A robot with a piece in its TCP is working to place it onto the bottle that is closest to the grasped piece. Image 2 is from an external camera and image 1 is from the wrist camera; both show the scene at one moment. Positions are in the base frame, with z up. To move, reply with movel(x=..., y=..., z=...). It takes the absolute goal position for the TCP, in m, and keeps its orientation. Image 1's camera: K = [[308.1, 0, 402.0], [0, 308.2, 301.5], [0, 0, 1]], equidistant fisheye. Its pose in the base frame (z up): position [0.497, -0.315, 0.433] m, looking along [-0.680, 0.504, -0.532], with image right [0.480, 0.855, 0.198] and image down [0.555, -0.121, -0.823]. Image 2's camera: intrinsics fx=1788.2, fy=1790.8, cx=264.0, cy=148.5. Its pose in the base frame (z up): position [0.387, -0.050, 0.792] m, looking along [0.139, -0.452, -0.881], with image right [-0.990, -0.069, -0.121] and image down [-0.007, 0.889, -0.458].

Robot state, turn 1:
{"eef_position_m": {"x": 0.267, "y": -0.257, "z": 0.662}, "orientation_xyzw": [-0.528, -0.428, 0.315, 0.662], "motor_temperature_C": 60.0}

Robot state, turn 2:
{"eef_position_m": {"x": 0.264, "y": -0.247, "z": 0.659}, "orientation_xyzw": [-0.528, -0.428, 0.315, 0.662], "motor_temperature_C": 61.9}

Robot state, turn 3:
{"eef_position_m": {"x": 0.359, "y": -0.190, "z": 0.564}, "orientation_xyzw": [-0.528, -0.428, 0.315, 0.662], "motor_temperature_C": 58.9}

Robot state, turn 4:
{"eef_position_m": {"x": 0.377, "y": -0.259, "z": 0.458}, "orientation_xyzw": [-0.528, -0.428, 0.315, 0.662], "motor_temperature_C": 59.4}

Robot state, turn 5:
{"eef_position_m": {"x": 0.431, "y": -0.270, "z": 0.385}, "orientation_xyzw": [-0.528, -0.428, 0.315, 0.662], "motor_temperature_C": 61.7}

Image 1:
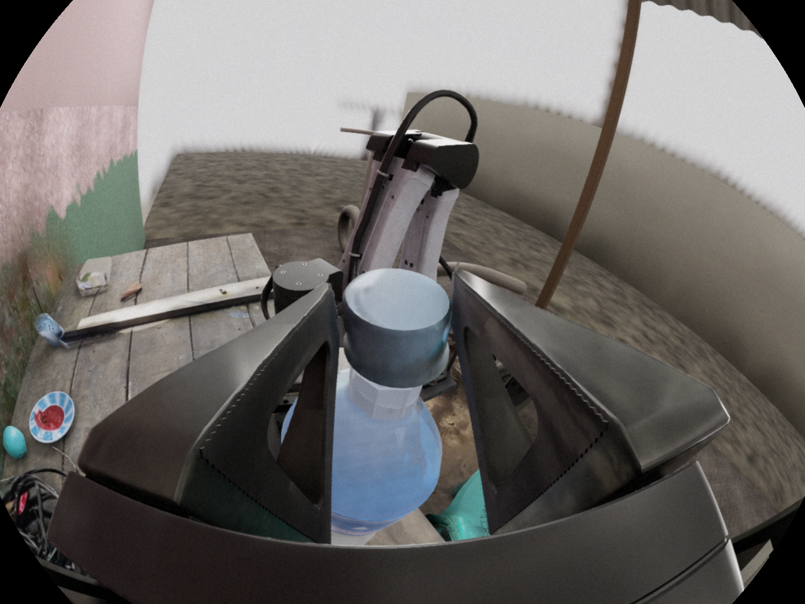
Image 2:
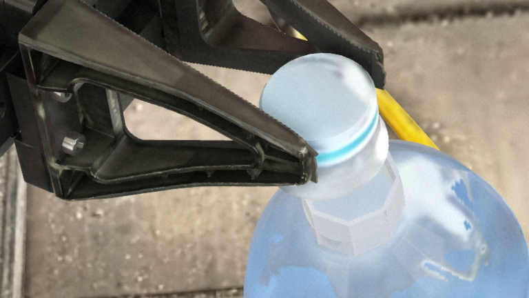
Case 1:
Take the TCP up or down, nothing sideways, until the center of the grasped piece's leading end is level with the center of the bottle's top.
movel(x=0.431, y=-0.270, z=0.372)
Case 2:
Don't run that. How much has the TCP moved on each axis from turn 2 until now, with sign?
{"x": 0.167, "y": -0.023, "z": -0.274}
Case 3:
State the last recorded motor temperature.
61.7 C
